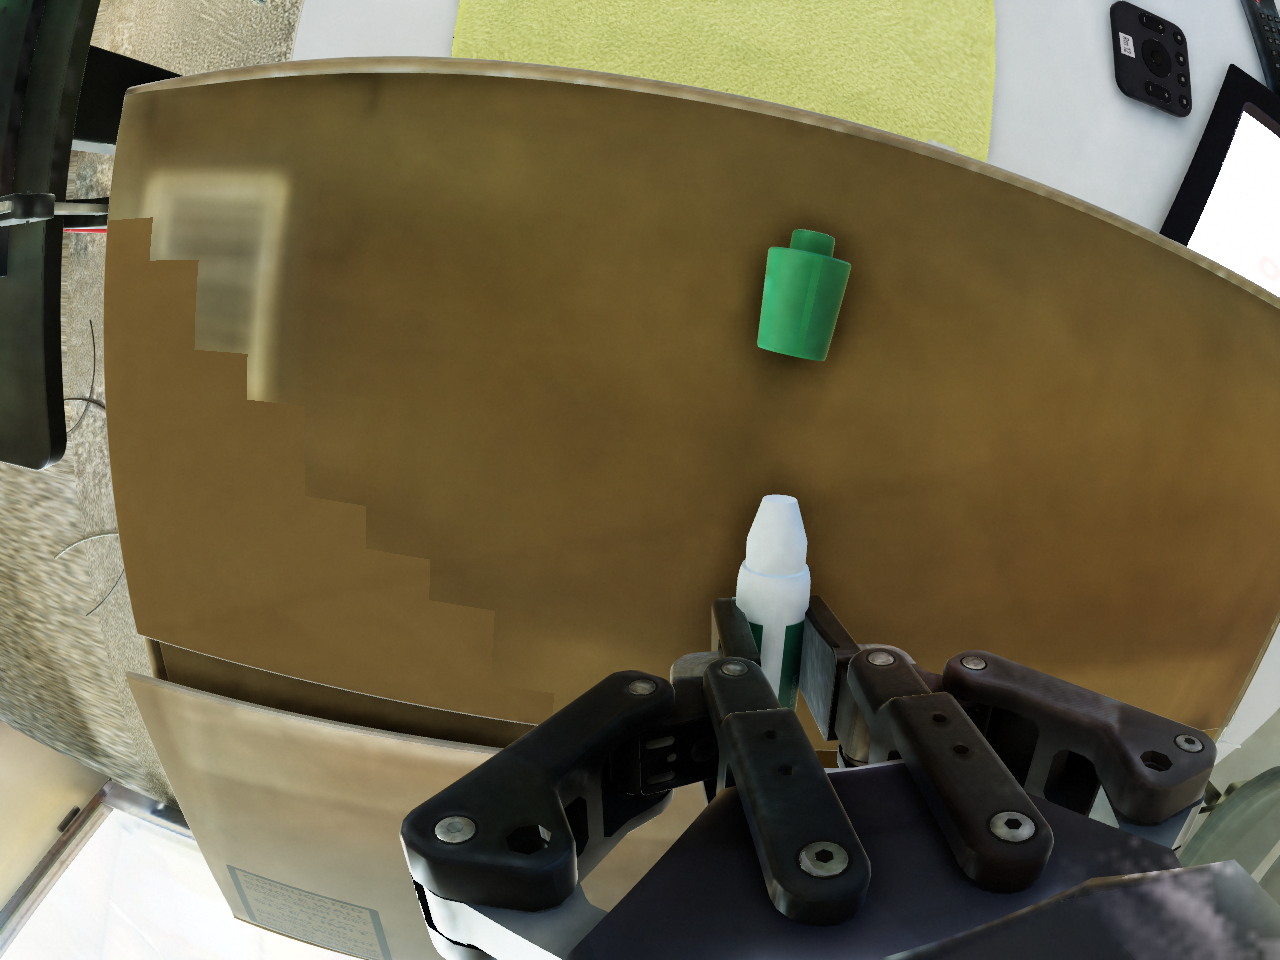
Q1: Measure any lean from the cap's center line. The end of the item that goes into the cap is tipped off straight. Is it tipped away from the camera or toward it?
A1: away
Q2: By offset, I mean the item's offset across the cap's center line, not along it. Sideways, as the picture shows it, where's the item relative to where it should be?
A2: Too far right
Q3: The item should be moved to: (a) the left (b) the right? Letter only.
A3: a
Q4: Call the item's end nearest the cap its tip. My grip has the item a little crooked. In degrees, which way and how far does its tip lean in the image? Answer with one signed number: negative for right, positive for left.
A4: 10°
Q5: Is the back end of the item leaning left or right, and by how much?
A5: Right, 10°
